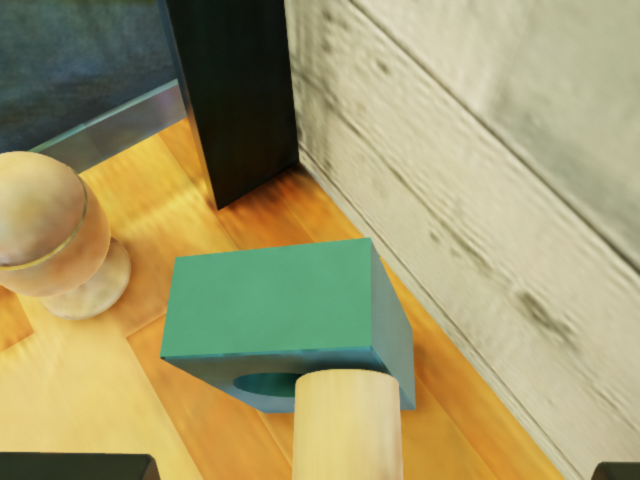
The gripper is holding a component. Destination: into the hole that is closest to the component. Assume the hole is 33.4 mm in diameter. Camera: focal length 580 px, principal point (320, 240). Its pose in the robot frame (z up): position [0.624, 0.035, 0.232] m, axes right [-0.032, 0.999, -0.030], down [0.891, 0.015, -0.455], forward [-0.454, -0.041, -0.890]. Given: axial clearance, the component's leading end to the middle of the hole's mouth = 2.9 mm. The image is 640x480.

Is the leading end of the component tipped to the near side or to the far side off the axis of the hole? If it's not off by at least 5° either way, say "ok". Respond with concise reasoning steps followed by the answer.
Leading end at (347, 382)
20 mm back along its center line: (347, 457)
If it were straight, that would be at (346, 457)
The difference has a component of 0.2 px to the near side
At about 0.5 px/mm, that's 0.2 / 0.5 = 0.4 mm
Its back end leans asin(0.4 / 20) = 1° that way, so its leading end points to the far side
So: ok
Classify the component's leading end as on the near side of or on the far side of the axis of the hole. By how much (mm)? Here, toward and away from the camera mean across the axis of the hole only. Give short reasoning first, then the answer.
Leading end at (347, 382), hole at (285, 385)
Gap along the axis ≈ 2.9 mm
Pushed straight in, it lands at (347, 371)
Its miss has a component of 16.4 px to the near side
Scale that way ≈ 0.8 px/mm
Offset = 16.4 / 0.8 = 20.5 mm
So: 20.5 mm to the near side
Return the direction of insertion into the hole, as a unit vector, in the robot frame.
[-1.00, 0.00, 0.00]
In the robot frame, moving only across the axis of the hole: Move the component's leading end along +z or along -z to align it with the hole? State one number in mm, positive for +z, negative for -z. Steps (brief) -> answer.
Move right ≈ -18.2 mm, along [0.00, 1.00, -0.05]
Move to the far side ≈ 20.5 mm, along [0.00, -0.05, -1.00]
z: -18.2 × -0.05 + 20.5 × -1.0 = -19.6 mm
So: -19.6
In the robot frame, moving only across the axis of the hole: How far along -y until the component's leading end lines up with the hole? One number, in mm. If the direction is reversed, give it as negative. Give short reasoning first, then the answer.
Move right ≈ -18.2 mm, along [0.00, 1.00, -0.05]
Move to the far side ≈ 20.5 mm, along [0.00, -0.05, -1.00]
y: -18.2 × 1.0 + 20.5 × -0.05 = -19.2 mm
So: 19.2
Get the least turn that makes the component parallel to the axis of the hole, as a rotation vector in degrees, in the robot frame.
[0, 1, -1]
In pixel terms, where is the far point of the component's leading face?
(344, 394)
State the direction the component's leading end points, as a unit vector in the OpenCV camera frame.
[0.02, -0.88, 0.47]
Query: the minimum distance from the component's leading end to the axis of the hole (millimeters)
27.4
